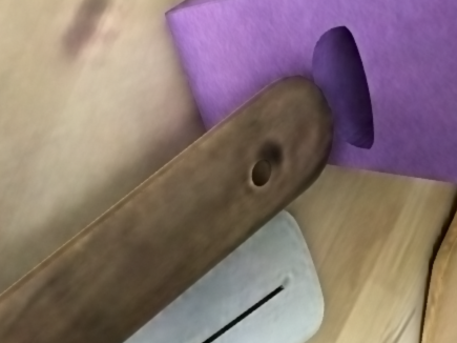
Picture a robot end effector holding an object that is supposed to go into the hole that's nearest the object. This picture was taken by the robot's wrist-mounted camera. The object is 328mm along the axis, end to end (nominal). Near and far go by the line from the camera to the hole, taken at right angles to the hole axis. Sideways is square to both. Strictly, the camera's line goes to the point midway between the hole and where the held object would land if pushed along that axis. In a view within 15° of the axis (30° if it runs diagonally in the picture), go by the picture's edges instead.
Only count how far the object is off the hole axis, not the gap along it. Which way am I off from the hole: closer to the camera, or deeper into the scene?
Deeper into the scene.
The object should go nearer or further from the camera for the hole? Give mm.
Nearer, 9.3 mm.
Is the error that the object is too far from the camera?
Yes
